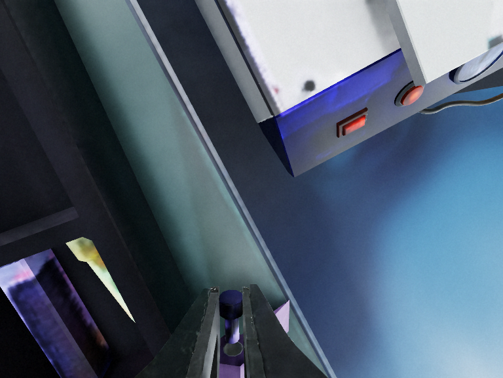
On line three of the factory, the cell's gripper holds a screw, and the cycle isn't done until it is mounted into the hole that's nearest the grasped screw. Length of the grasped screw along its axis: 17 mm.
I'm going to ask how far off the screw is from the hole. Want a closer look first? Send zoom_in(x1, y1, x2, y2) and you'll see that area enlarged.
zoom_in(180, 270, 280, 370)
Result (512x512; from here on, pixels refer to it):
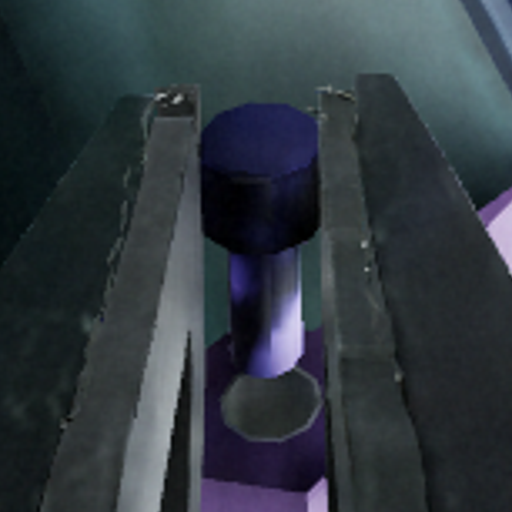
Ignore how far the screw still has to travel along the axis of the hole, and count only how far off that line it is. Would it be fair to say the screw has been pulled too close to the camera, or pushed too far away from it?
pushed
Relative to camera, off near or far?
Far
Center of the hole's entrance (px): (271, 401)
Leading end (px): (266, 356)
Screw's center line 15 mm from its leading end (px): (260, 163)
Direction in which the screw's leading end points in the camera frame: [0.01, 0.98, 0.22]
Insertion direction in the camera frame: [0.00, 0.98, 0.21]
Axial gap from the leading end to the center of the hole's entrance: 1.9 mm
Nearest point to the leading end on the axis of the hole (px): (271, 376)
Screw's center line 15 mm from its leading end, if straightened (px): (262, 161)
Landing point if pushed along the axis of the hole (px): (266, 379)
